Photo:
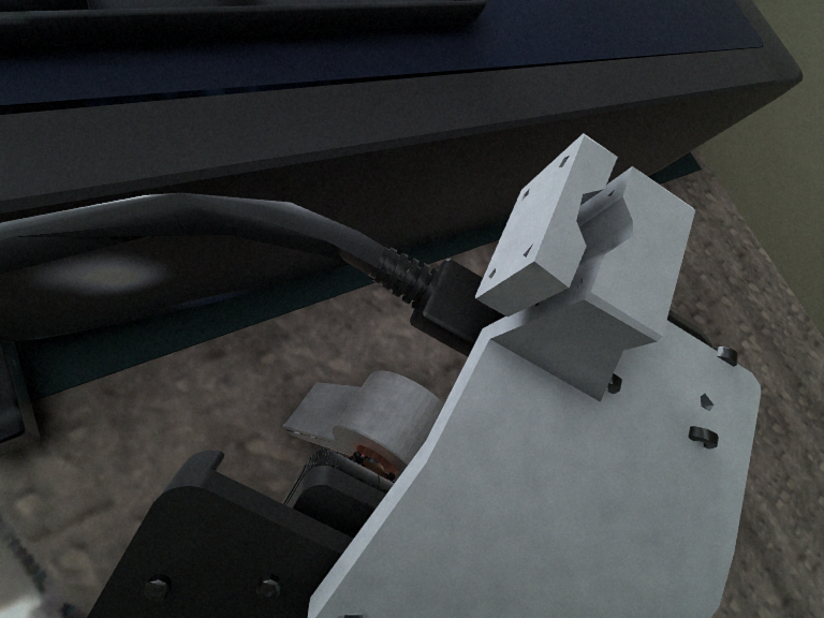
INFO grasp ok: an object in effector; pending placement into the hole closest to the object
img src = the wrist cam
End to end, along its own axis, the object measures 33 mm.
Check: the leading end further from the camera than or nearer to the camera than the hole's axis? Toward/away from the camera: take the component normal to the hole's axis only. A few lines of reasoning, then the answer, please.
Leading end at (369, 460), hole at (376, 459)
Gap along the axis ≈ 0.9 mm
Pushed straight in, it lands at (370, 458)
Its miss has a component of 2.1 px further from the camera
Scale that way ≈ 0.69 px/mm
Offset = 2.1 / 0.69 = 3.0 mm
Final answer: further

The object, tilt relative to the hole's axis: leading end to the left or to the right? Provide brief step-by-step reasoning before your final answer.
Leading end at (369, 460)
10 mm back along its center line: (357, 486)
If it were straight, that would be at (354, 484)
The difference has a component of 3.9 px to the right
At about 2.78 px/mm, that's 3.9 / 2.78 = 1.4 mm
Its tail end leans asin(1.4 / 10) = 8° that way, so its leading end points to the left
Final answer: left

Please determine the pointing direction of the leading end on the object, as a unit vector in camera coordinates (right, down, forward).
[0.38, -0.79, 0.48]
